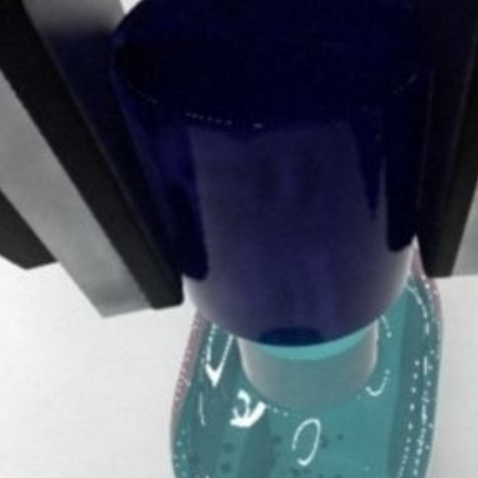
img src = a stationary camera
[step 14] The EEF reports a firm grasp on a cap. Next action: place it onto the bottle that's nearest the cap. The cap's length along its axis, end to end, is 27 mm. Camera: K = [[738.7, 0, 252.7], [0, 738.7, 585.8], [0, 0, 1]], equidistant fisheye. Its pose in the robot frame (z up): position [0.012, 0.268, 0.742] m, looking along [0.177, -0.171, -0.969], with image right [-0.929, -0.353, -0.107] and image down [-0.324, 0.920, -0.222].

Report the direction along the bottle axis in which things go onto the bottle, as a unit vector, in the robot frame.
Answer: [0.00, 0.00, -1.00]
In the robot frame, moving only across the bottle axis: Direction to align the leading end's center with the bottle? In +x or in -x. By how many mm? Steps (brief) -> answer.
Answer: Move right ≈ 0.7 mm, along [-0.92, -0.39, 0.00]
Move away from the camera ≈ -1.9 mm, along [0.39, -0.92, 0.00]
x: 0.7 × -0.92 + -1.9 × 0.39 = -1.4 mm
Final answer: -x, 1.4 mm
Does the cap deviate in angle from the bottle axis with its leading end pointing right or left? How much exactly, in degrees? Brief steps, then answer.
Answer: Leading end at (294, 253)
20 mm back along its center line: (279, 94)
If it were straight, that would be at (277, 95)
The difference has a component of 1.6 px right
At about 13.54 px/mm, that's 1.6 / 13.54 = 0.1 mm
Its top leans asin(0.1 / 20) = 0° that way
Final answer: 0°
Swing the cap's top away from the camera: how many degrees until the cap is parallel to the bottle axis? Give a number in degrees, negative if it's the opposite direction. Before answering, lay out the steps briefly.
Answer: If it were straight, the cap would be seen about 39° from end-on
It's seen about 39° from end-on
Its top leans 39 - 39 = 0°
Final answer: 0
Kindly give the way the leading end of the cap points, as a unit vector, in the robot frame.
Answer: [0.00, 0.01, -1.00]
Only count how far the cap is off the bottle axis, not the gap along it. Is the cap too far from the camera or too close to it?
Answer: Too far from the camera, by 1.9 mm.
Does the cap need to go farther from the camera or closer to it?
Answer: Closer to the camera, by 1.9 mm.
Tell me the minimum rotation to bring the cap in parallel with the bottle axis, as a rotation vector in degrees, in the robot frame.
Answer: [0, 0, 0]
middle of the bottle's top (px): (309, 348)
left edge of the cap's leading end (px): (180, 264)
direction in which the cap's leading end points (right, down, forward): [0.10, 0.23, 0.97]
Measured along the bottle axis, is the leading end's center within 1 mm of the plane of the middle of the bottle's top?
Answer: no
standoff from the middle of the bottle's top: 15.1 mm
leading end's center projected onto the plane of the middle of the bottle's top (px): (302, 335)
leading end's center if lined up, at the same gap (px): (303, 268)
